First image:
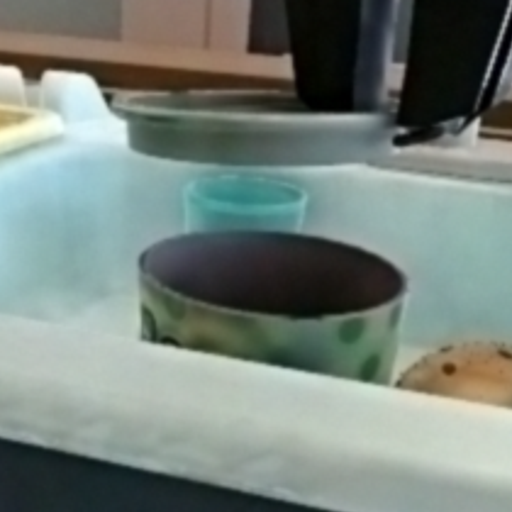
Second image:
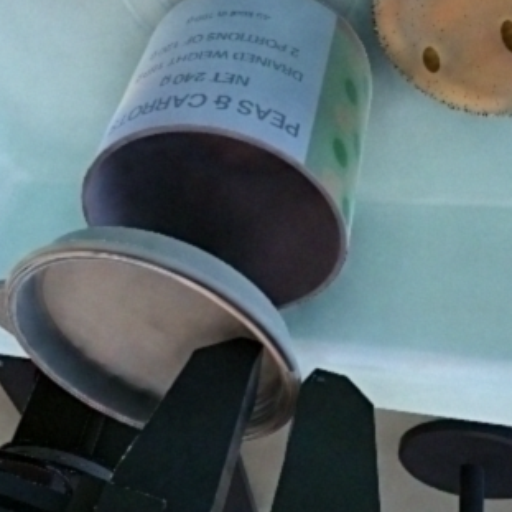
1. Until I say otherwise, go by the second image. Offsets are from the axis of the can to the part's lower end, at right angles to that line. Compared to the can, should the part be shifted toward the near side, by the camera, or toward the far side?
Toward the near side, 2.4 mm.
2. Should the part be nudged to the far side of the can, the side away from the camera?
No
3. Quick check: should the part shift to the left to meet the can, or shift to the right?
It should shift to the right.
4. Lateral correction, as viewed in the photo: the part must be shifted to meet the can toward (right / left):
Right
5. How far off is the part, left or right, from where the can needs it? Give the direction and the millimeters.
4.4 mm left
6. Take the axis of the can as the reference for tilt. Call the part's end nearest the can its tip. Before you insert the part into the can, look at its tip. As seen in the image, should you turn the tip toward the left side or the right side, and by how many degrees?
The left side, 4 degrees
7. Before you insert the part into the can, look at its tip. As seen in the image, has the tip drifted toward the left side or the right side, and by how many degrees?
The right side, 4 degrees
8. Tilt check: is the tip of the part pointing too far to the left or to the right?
right
